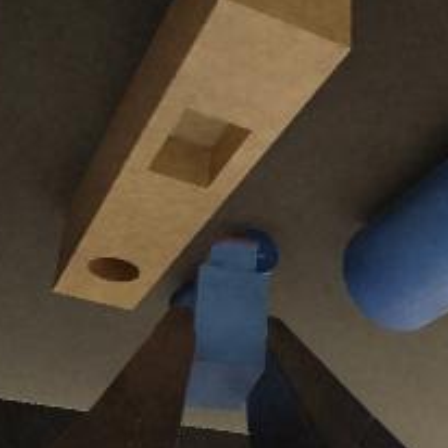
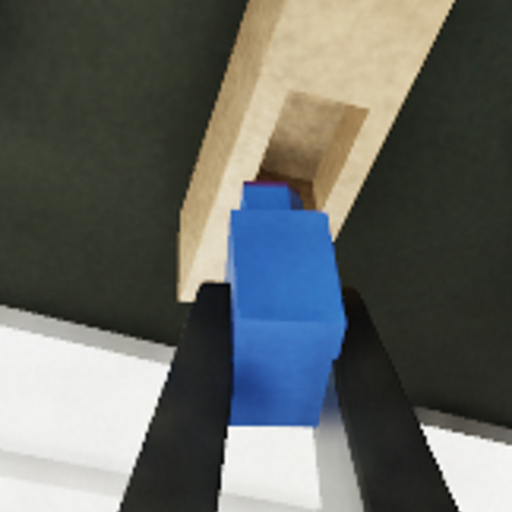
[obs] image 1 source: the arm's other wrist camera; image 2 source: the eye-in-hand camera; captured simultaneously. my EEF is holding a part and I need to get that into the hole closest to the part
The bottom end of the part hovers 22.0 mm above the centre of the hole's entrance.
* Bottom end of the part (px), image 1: (227, 260)
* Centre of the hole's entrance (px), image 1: (197, 151)
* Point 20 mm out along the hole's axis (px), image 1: (187, 236)
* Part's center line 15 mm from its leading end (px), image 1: (222, 329)
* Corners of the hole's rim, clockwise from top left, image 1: (185, 107), (252, 130), (207, 189), (146, 170)
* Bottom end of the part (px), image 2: (266, 226)
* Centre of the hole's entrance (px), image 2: (305, 157)
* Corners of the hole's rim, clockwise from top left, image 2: (289, 88), (370, 109), (319, 218), (245, 202)
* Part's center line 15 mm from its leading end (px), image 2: (273, 305)
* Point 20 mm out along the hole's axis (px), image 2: (318, 235)
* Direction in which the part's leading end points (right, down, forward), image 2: [-0.04, -0.73, 0.68]
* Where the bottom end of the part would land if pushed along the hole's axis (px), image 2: (257, 140)
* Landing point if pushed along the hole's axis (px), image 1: (234, 167)

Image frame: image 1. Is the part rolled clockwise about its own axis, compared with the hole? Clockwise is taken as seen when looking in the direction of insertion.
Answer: No

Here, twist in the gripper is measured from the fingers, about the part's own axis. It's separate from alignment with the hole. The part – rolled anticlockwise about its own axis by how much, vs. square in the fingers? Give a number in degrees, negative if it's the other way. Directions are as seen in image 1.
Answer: 0

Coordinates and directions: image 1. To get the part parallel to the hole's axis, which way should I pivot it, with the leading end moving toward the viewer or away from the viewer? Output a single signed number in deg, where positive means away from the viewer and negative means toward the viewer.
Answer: -3

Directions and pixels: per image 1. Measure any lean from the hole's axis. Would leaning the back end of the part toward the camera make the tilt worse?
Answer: Yes

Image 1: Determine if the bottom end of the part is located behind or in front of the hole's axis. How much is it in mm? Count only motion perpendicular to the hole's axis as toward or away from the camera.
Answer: 4.0 mm behind

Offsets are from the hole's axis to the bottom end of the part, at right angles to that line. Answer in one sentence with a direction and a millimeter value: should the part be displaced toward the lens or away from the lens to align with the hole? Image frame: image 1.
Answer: It should be displaced 4.0 mm toward the lens.

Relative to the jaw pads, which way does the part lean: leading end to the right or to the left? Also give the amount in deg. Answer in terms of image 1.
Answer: 1 degree right

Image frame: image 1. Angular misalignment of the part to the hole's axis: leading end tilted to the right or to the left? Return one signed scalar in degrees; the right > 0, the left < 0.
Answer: 0

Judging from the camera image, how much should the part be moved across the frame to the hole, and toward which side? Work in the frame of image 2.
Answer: 7.4 mm toward the right
